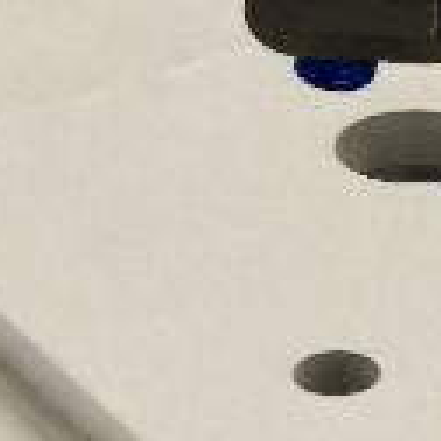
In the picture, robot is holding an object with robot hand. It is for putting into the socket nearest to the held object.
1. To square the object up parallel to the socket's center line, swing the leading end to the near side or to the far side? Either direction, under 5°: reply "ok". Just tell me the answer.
near side
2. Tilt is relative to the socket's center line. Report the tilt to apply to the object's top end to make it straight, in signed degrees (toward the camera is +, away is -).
-7°
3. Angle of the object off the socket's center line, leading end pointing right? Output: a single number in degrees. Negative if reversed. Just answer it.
-10
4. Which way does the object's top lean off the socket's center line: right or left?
right
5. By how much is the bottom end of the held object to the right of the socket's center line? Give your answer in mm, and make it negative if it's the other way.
0.5
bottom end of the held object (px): (334, 70)
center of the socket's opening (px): (336, 372)
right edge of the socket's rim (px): (381, 371)
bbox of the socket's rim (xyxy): [292, 350, 380, 394]
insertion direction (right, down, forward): [0.03, 0.88, 0.48]
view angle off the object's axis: 56°
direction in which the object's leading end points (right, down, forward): [-0.14, 0.80, 0.58]
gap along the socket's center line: 33.7 mm
